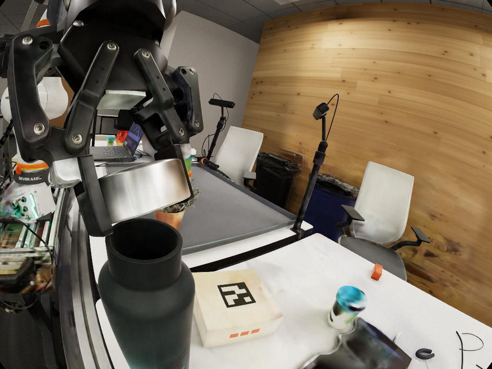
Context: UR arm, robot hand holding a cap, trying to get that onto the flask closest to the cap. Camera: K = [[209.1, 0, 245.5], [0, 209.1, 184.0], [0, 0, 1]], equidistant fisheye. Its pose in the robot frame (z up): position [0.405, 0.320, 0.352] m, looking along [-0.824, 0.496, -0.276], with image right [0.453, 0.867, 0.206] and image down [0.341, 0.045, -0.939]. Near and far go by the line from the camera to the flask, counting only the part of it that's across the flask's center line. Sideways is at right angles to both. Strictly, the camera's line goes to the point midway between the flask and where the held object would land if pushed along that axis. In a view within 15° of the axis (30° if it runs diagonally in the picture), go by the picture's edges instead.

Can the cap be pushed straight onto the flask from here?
Not yet. Tilt the cap's tail end 19° right and 22° toward the camera, pivoting on its bottom. Move the cap 0.5 mm left. Then push it straight on.
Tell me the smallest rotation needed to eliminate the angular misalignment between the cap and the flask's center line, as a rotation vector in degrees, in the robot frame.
[-19, 22, 0]
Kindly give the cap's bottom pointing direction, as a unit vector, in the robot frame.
[0.37, 0.32, -0.87]
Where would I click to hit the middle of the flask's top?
(143, 237)
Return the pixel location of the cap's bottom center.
(144, 209)
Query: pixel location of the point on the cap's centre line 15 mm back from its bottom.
(137, 184)
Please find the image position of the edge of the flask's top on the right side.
(182, 237)
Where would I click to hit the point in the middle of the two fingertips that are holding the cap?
(147, 223)
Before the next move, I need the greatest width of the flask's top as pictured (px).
78 px
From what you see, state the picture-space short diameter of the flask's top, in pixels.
45 px
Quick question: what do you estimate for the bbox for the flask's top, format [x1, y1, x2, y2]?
[105, 217, 182, 263]
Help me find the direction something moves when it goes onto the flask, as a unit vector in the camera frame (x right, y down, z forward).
[-0.21, 0.94, 0.28]
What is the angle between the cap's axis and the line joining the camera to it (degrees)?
86°
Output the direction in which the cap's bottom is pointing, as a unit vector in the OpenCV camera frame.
[0.26, 0.96, 0.09]
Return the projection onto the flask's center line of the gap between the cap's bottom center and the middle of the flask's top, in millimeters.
18.5 mm
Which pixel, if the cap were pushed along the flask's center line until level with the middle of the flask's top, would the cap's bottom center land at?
(144, 237)
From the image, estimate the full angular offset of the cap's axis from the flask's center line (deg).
29°
